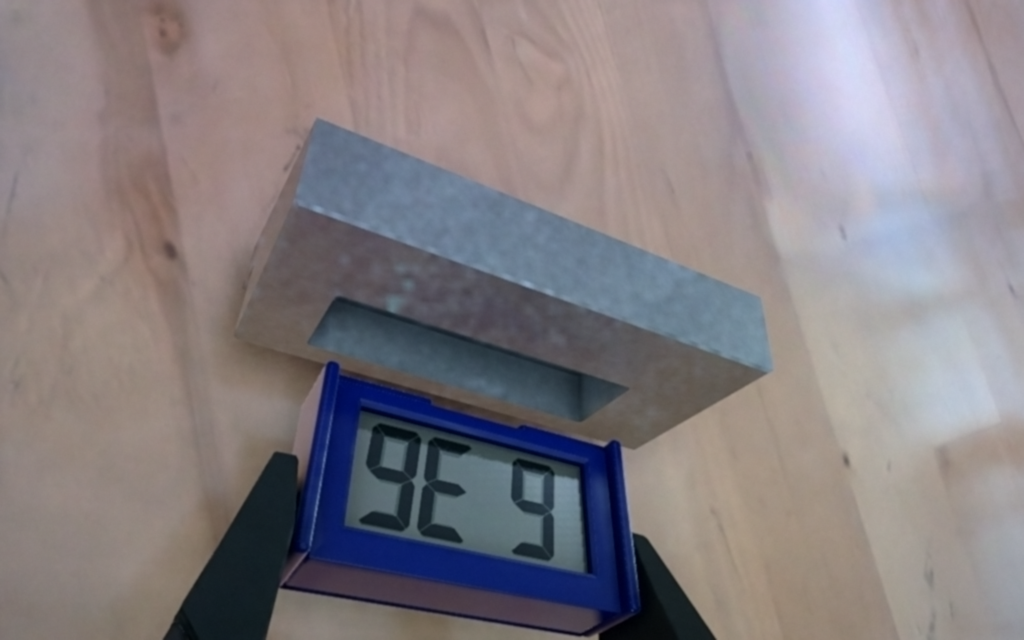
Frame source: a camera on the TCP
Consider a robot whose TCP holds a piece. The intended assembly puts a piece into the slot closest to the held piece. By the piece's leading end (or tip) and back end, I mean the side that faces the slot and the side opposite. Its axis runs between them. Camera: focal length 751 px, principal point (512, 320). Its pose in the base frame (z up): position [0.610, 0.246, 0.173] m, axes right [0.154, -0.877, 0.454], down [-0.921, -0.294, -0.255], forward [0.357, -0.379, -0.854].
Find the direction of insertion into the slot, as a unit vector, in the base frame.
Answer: [0.97, 0.00, -0.24]

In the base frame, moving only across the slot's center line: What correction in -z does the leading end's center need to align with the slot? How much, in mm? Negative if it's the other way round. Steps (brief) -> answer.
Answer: Move right ≈ 0.4 mm, along [0.10, -0.91, 0.39]
Move away from the camera ≈ -1.7 mm, along [-0.22, -0.41, -0.89]
z: 0.4 × 0.39 + -1.7 × -0.89 = 1.7 mm
=> -1.7

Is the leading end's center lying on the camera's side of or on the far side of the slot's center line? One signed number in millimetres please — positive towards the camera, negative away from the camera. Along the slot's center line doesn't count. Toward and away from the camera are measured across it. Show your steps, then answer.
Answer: Leading end at (467, 423), slot at (473, 366)
Gap along the axis ≈ 11.8 mm
Pushed straight in, it lands at (471, 370)
Its miss has a component of 4.1 px away from the camera
Scale that way ≈ 2.45 px/mm
Offset = 4.1 / 2.45 = 1.7 mm
=> -1.7

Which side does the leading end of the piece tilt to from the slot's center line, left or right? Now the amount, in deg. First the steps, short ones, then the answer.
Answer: Leading end at (467, 423)
30 mm back along its center line: (463, 575)
If it were straight, that would be at (455, 580)
The difference has a component of 7.3 px right
At about 5.85 px/mm, that's 7.3 / 5.85 = 1.2 mm
Its back end leans asin(1.2 / 30) = 2° that way, so its leading end points left
=> left, 2 degrees

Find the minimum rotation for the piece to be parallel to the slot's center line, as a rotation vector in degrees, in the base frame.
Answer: [0, -7, 0]

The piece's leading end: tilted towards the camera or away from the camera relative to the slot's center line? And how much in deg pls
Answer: away, 6 degrees

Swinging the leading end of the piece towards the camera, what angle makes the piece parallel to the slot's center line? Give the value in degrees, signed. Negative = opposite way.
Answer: 6

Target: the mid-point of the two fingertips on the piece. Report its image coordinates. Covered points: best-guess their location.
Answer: (463, 514)

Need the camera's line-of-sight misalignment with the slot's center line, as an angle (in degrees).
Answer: 60 degrees

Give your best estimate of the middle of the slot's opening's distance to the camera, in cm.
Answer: 15.2 cm

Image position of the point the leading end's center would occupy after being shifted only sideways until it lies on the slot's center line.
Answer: (469, 419)
